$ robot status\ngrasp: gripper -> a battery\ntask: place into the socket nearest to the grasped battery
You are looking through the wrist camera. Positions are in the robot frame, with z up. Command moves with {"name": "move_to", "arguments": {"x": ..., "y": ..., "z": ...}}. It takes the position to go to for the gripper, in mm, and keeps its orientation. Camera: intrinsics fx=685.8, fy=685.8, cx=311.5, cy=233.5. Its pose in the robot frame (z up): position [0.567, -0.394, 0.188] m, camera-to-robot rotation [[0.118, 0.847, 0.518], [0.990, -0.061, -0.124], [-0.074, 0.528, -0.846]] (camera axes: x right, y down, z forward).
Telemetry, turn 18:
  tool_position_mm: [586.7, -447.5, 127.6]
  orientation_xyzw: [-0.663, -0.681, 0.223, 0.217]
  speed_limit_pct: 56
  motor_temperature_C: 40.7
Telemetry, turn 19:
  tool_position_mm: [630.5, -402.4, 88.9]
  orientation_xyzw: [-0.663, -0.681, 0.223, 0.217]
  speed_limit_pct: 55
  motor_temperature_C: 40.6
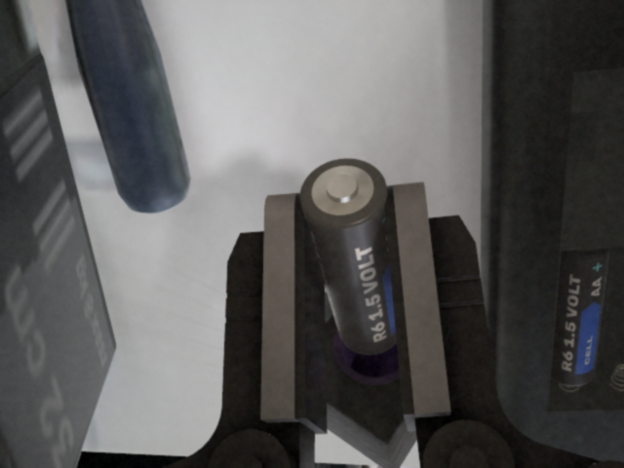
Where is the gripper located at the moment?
[630.5, -402.4, 88.9]
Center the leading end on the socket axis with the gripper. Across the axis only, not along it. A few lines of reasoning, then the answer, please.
Now at [630.5, -402.4, 88.9]
Move by [1.2, 0.6, 2.0]
x: 630.5 + 1.2 = 631.7
y: -402.4 + 0.6 = -401.8
z: 88.9 + 2.0 = 90.9
=> {"name": "move_to", "arguments": {"x": 631.7, "y": -401.8, "z": 90.9}}
